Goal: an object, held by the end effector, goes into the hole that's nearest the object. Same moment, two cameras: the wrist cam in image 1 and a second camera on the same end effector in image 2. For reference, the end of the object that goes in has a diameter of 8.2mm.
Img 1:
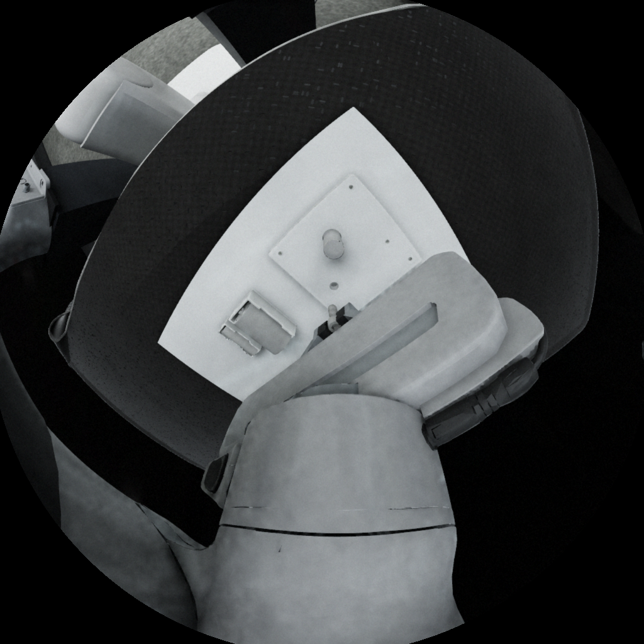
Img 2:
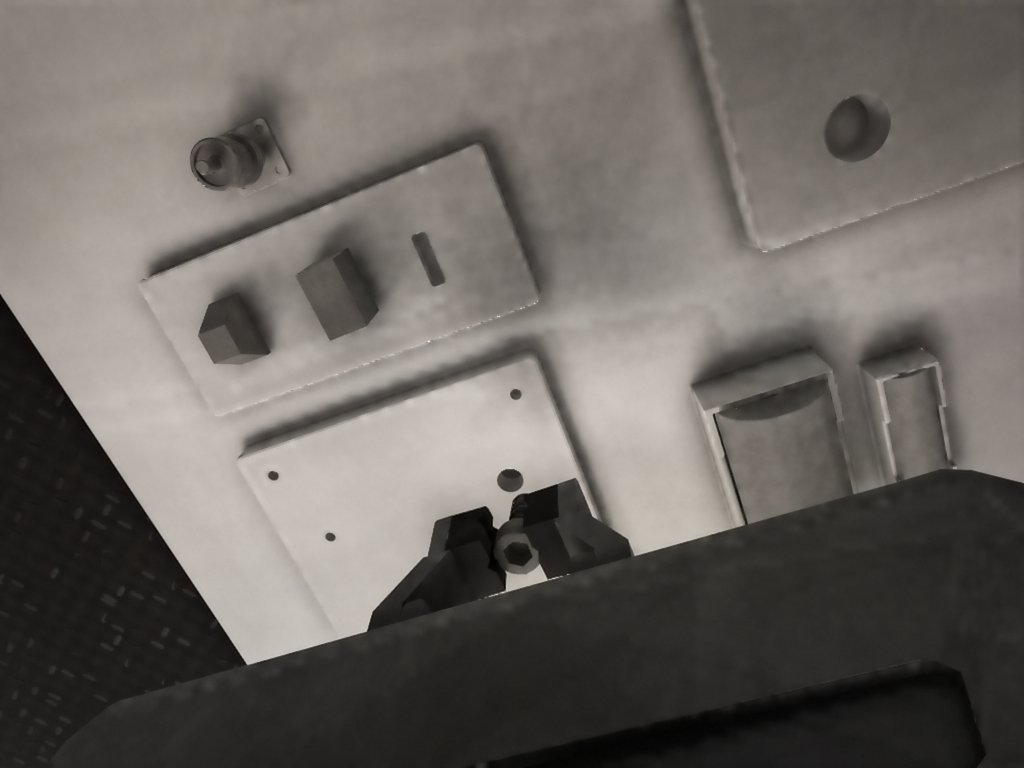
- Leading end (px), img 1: (332, 308)
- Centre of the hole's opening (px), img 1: (334, 286)
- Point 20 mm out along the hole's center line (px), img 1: (335, 295)
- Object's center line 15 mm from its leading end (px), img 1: (334, 317)
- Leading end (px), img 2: (525, 504)
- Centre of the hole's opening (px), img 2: (510, 480)
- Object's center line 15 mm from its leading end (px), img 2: (521, 529)
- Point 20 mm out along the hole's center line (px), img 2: (507, 512)
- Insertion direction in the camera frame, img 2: [0.05, -0.38, 0.92]
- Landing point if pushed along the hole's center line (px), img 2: (528, 460)
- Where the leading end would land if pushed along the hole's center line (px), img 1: (331, 294)

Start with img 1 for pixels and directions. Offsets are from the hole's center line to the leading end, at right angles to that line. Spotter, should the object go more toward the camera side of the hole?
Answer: Yes

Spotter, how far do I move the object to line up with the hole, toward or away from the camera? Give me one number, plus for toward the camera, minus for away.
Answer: +9.3 mm

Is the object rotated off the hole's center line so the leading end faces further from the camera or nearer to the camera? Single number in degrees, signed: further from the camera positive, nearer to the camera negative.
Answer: -4.7

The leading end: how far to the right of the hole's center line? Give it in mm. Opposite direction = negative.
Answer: -3.5

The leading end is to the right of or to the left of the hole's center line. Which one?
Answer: Left

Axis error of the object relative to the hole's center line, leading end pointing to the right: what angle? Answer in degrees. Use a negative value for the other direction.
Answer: -3.9

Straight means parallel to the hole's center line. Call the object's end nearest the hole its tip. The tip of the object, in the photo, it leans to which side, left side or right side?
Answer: left

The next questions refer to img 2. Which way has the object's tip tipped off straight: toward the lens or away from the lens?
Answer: Away from the lens, by 5.5°.

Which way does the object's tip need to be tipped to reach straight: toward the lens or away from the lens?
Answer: Toward the lens, by 5.5°.

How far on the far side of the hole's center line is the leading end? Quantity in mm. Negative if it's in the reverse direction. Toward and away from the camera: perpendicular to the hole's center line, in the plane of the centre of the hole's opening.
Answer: -8.3
